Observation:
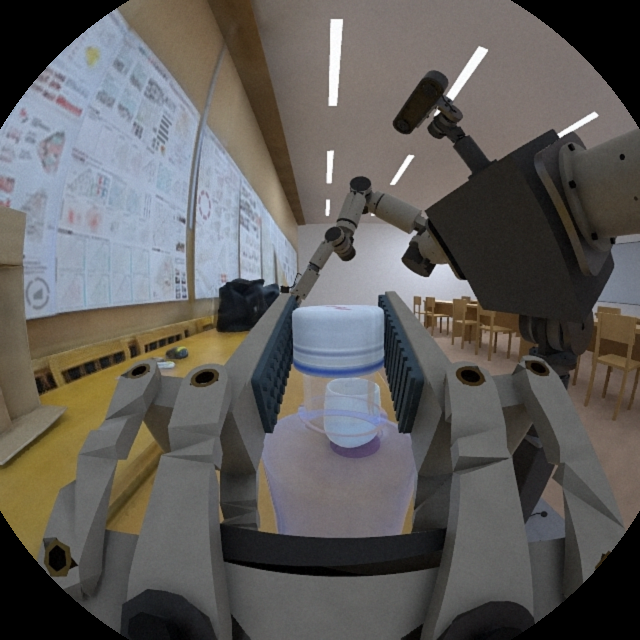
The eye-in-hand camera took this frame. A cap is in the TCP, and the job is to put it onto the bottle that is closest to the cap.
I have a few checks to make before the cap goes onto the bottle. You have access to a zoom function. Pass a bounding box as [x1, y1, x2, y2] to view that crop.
[250, 250, 410, 410]
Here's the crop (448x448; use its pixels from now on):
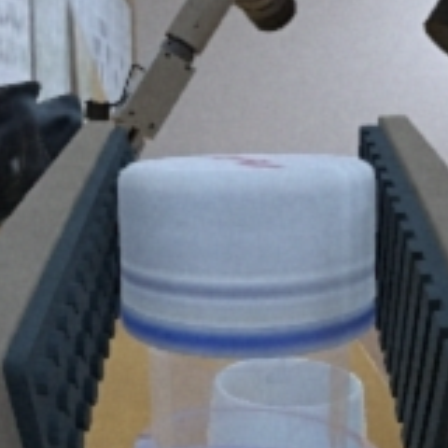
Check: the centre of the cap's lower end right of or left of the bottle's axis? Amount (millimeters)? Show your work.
Leading end at (248, 317), bottle at (248, 338)
Gap along the axis ≈ 3.5 mm
Pushed straight on, it lands at (249, 342)
Its miss has a component of 0.7 px right
Scale that way ≈ 7.38 px/mm
Offset = 0.7 / 7.38 = 0.1 mm
Final answer: Right, 0.1 mm
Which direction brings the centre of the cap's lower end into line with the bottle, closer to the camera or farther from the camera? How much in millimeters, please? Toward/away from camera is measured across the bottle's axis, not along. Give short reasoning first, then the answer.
Leading end at (248, 317), bottle at (248, 338)
Gap along the axis ≈ 3.5 mm
Pushed straight on, it lands at (249, 342)
Its miss has a component of 3.6 px closer to the camera
Scale that way ≈ 2.24 px/mm
Offset = 3.6 / 2.24 = 1.6 mm
Final answer: Farther, 1.6 mm
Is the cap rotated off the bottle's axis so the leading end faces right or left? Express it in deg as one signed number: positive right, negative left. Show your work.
Leading end at (248, 317)
20 mm back along its center line: (246, 167)
If it were straight, that would be at (246, 167)
The difference has a component of 0.3 px right
At about 7.75 px/mm, that's 0.3 / 7.75 = 0.0 mm
Its top leans asin(0.0 / 20) = 0° that way
Final answer: 0
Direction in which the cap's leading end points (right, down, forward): [0.03, 0.99, 0.12]
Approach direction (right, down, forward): [0.03, 0.99, 0.11]
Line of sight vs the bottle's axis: 72°
